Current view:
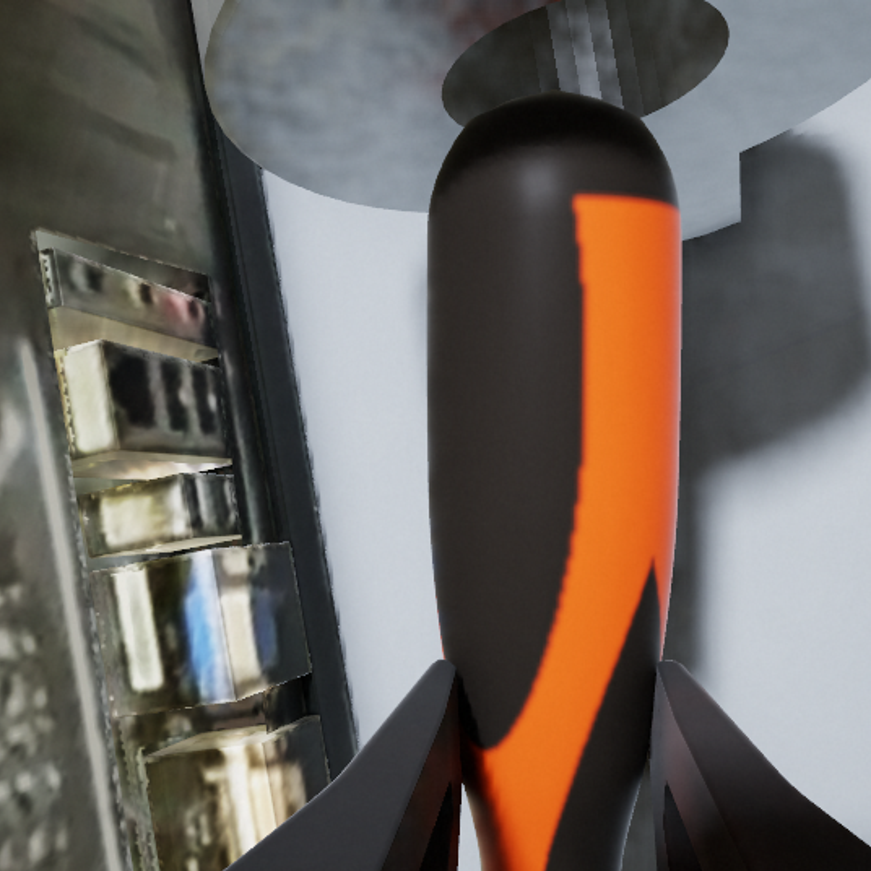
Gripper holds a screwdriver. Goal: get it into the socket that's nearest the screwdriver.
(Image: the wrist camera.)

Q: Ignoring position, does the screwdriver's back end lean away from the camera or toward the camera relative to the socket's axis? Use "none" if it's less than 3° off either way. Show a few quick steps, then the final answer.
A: If it were straight, the screwdriver would be seen about 65° from end-on
It's seen about 75° from end-on
Its back end leans 75 - 65 = 10° away from the camera, so its leading end points toward the camera
Answer: Away
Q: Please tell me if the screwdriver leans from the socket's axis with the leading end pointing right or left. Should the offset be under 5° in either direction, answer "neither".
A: Right
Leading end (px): x=554, y=89
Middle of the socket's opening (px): x=583, y=75
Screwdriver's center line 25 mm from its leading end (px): x=553, y=313
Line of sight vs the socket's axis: 65°
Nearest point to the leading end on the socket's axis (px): x=584, y=83
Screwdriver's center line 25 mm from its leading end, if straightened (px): x=590, y=304
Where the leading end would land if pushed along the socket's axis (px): x=552, y=81
